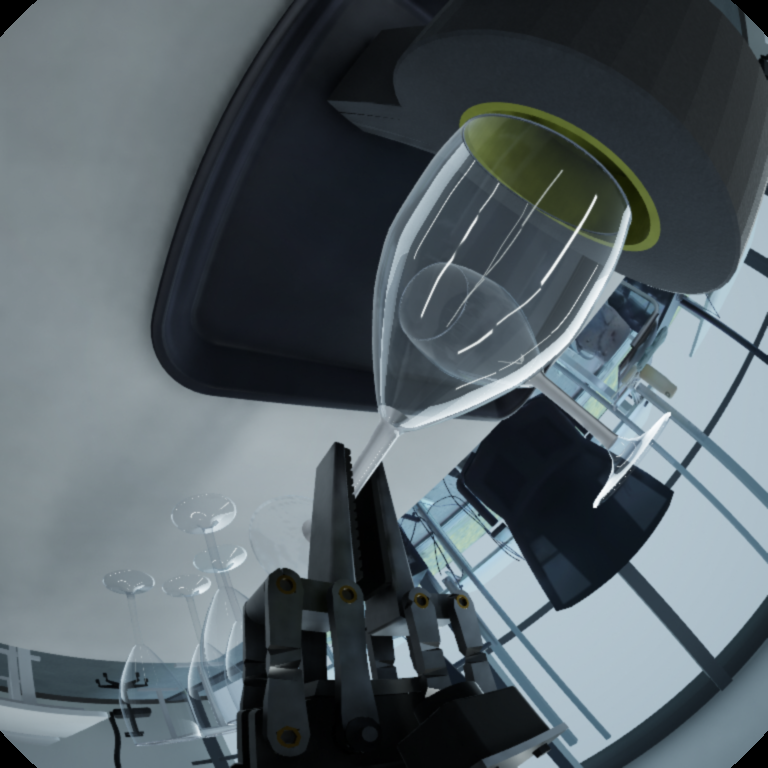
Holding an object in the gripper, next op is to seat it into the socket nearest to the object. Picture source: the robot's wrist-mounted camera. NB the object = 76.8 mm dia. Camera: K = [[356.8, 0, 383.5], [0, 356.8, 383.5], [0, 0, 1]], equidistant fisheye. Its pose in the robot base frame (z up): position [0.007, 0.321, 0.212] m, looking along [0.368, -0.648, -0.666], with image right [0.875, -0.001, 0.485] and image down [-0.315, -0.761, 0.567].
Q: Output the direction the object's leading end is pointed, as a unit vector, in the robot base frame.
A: [0.58, 0.81, -0.01]
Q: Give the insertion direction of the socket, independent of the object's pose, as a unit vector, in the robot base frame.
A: [0.59, 0.81, 0.00]
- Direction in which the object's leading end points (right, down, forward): [0.50, -0.81, -0.30]
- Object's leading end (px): x=545, y=177
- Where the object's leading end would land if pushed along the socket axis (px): x=547, y=174
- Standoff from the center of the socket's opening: 1.3 mm
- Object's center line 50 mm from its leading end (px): x=479, y=285
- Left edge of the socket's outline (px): x=468, y=132
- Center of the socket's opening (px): x=557, y=182
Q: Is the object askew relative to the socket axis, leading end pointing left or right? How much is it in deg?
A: Left, 0.8°
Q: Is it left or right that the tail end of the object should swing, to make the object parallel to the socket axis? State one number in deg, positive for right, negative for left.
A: -0.8
